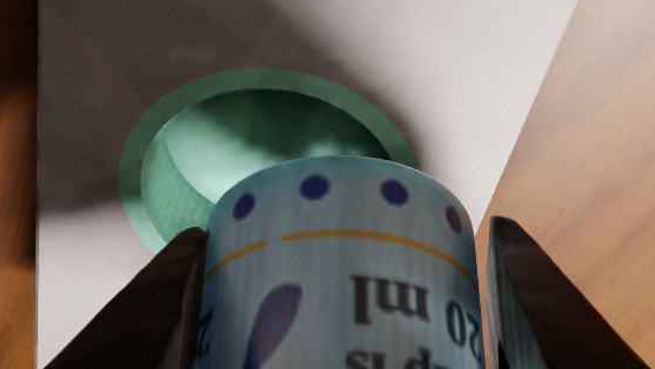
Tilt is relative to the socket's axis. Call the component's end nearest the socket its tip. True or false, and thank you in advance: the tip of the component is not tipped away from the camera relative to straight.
True

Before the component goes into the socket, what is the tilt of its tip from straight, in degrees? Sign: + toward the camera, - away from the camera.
+13°

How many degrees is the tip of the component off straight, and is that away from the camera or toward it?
13°, toward the camera

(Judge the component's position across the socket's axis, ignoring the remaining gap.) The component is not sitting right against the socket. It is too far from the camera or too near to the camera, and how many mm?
Too near to the camera, by 4.7 mm.

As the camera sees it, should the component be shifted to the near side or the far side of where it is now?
the far side

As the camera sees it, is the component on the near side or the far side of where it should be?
the near side

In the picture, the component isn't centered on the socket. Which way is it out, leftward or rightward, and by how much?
Rightward, 9.8 mm

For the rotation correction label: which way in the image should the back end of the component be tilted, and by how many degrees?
Left, 3°
